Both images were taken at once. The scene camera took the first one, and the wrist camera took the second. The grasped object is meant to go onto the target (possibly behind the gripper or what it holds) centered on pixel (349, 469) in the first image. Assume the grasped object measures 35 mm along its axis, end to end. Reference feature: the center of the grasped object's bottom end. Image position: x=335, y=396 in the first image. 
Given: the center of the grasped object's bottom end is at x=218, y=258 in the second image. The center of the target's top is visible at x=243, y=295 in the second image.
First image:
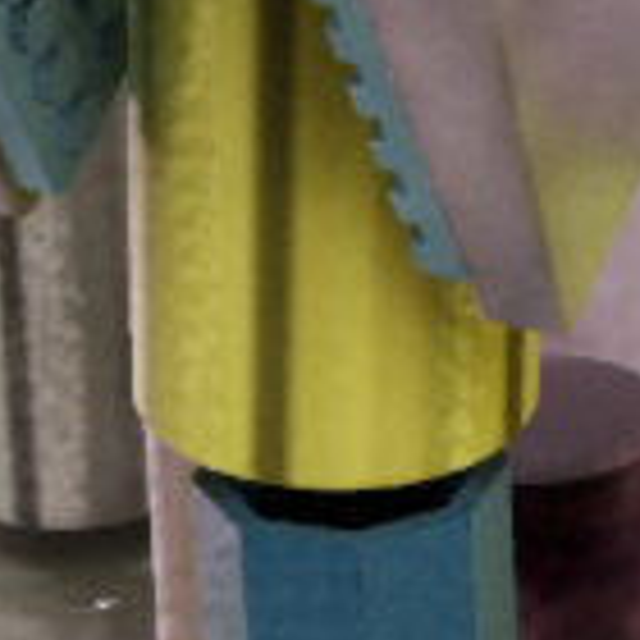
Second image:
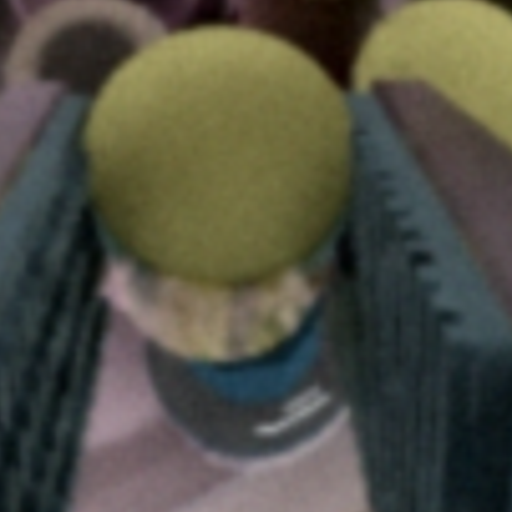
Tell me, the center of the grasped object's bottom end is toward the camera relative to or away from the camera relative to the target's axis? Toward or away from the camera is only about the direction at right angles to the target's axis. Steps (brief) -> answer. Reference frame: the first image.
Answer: Bottom at x=335, y=396, target at x=349, y=469
Gap along the axis ≈ 2.1 mm
Pushed straight on, it lands at x=337, y=431
Its miss has a component of 37.8 px away from the camera
Scale that way ≈ 9.14 px/mm
Offset = 37.8 / 9.14 = 4.1 mm
Final answer: Away
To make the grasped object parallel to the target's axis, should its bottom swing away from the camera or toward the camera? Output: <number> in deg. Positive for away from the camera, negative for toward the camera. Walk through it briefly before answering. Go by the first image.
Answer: Bottom at x=335, y=396
10 mm back along its center line: x=336, y=222
If it were straight, that would be at x=324, y=222
The difference has a component of 0.5 px toward the camera
At about 8.62 px/mm, that's 0.5 / 8.62 = 0.1 mm
Its top leans asin(0.1 / 10) = 1° that way, so its bottom points away from the camera
Final answer: -1
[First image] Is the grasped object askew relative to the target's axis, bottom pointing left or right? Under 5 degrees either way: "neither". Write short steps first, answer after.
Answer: Bottom at x=335, y=396
10 mm back along its center line: x=336, y=222
If it were straight, that would be at x=324, y=222
The difference has a component of 11.4 px right
At about 19.62 px/mm, that's 11.4 / 19.62 = 0.6 mm
Its top leans asin(0.6 / 10) = 3° that way, so its bottom points left
Final answer: neither
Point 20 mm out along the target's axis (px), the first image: x=328, y=113
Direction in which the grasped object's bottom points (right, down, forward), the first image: [-0.01, 0.84, 0.55]
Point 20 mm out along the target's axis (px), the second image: x=236, y=253
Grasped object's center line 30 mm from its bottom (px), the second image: x=220, y=169
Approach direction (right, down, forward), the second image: [0.04, 0.11, 0.99]
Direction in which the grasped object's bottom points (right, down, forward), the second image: [-0.02, 0.14, 0.99]
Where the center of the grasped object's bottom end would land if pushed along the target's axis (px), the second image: x=219, y=262
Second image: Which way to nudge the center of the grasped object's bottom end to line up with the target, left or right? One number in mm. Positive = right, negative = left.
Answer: 2.5
